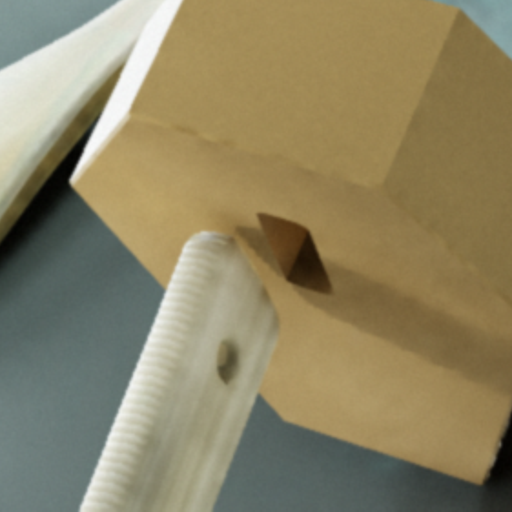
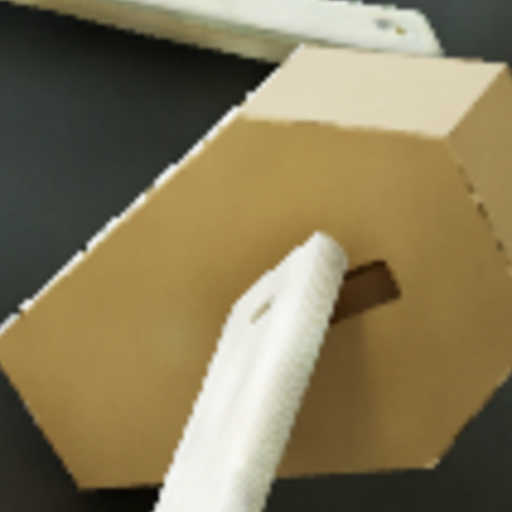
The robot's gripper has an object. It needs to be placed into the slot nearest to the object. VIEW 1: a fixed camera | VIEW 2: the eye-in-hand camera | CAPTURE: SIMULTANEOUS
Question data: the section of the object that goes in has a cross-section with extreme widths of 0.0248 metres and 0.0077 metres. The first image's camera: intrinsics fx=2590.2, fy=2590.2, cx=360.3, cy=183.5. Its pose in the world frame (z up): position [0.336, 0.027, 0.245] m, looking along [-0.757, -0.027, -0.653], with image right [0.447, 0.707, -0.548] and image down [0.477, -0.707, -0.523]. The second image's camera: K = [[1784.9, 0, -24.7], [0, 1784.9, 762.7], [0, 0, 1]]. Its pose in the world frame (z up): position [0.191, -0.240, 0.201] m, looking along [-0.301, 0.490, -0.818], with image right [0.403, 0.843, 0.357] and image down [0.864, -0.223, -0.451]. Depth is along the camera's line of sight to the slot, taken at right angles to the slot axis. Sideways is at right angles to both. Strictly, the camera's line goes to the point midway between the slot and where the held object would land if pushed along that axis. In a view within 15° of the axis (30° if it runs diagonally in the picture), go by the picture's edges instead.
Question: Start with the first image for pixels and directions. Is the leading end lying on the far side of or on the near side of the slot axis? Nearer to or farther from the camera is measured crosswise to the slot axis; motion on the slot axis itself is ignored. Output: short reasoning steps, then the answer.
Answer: The first image: leading end at (241, 271), slot at (296, 255)
The second image: leading end at (292, 276), slot at (337, 298)
Let g be the gap along the axis, d the offset away from the first image's camera, and s the offset to the right in the first image
s ≈ -6.6 mm
In the first image it looks 5.6 mm out along the axis: 0.94 g + 0.34 d = 5.6
In the second image it looks -9.2 mm across the axis (right is positive): -0.72 d + 0.7 s = -9.2
Solving: g = 3.7 mm, d = 6.4 mm
So: far side

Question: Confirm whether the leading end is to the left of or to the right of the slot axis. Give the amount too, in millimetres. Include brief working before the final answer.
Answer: Leading end at (241, 271), slot at (296, 255)
Gap along the axis ≈ 3.7 mm
Pushed straight in, it lands at (251, 250)
Its miss has a component of 43.4 px left
Scale that way ≈ 6.61 px/mm
Offset = 43.4 / 6.61 = 6.6 mm
So: 6.6 mm left

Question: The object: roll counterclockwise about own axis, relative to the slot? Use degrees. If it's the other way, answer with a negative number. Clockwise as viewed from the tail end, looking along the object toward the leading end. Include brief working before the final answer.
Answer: Across its leading end, its midline runs from (221, 269) to (262, 272)
Matched to the slot, that would run from (219, 266) to (263, 275)
So it's rolled about 13° counterclockwise
So: 13

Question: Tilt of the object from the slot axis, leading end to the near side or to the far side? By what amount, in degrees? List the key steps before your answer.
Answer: If it were straight, the object would be seen about 71° from end-on
It's seen about 59° from end-on
Its tail end leans 71 - 59 = 12° to the near side, so its leading end points to the far side
So: 12° to the far side

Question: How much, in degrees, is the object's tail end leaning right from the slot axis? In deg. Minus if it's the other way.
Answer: 1

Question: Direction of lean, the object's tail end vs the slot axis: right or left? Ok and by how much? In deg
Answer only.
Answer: 1° right
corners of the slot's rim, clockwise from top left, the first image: (254, 209), (307, 225), (336, 298), (286, 282)
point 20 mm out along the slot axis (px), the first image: (244, 372)
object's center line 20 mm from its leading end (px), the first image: (196, 377)
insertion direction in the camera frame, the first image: [0.37, -0.85, 0.37]
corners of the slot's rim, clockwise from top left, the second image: (273, 301), (383, 256), (405, 296), (294, 338)
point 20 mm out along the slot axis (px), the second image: (294, 352)
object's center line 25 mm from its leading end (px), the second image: (264, 345)
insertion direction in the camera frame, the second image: [0.51, -0.64, 0.58]
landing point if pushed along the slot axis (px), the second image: (300, 267)
